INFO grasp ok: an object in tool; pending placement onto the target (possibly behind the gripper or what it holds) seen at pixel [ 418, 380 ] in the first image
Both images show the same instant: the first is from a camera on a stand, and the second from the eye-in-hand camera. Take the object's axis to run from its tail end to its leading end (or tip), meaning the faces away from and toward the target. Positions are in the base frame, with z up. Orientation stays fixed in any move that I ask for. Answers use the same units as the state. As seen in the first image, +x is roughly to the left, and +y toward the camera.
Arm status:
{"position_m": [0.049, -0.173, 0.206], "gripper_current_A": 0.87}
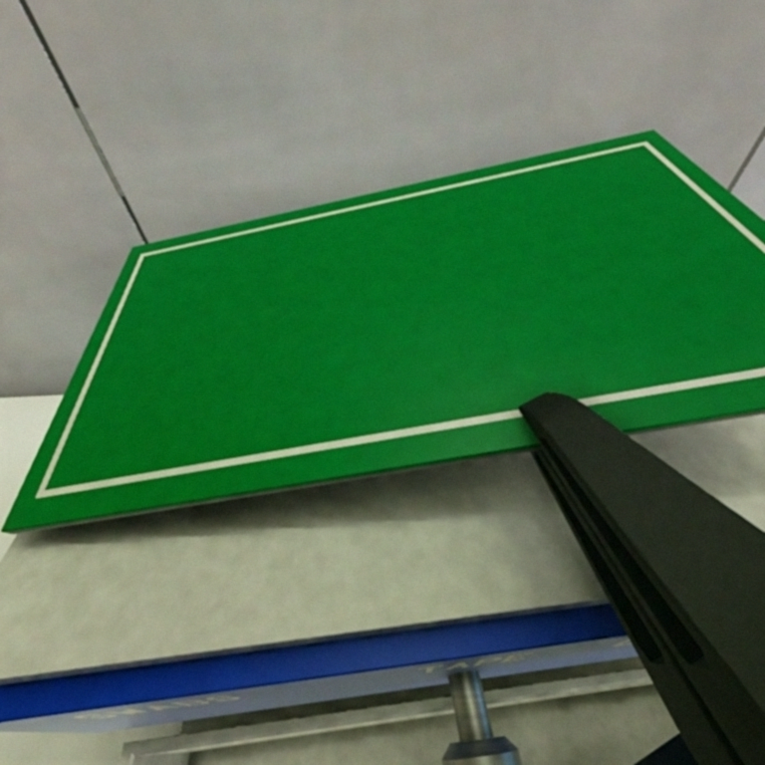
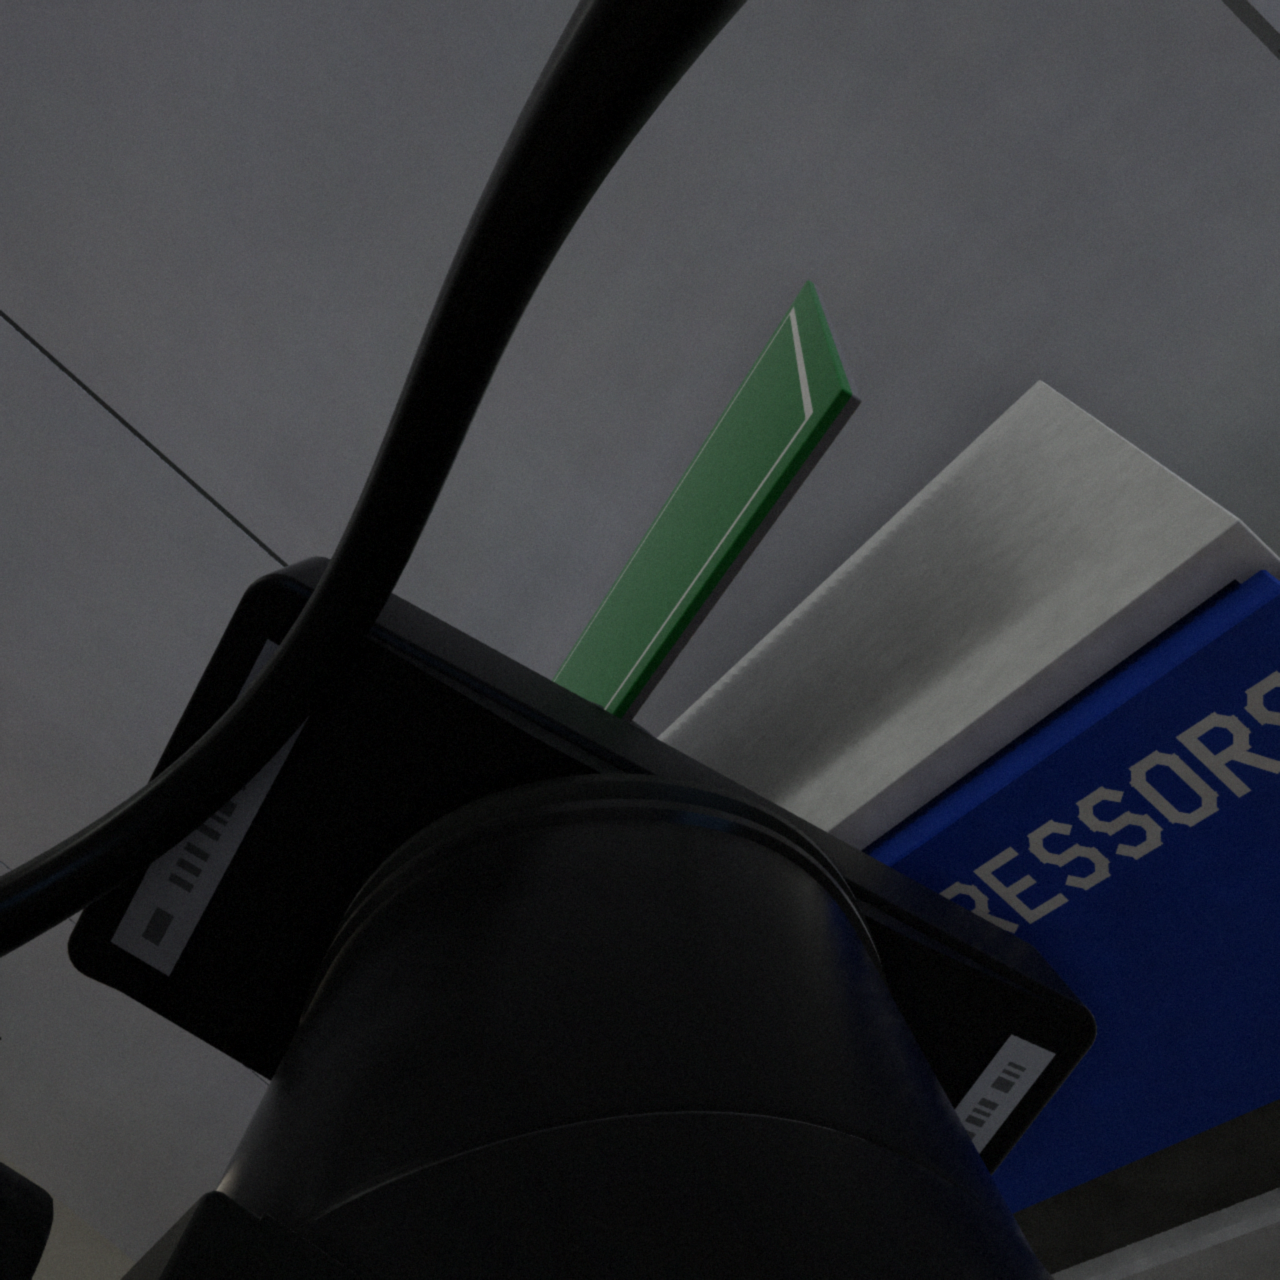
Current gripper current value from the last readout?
0.87 A

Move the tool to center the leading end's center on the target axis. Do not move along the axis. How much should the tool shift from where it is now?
[-0.008, 0.007, 0.000]

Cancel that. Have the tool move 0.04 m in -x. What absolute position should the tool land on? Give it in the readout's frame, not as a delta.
[0.009, -0.173, 0.206]
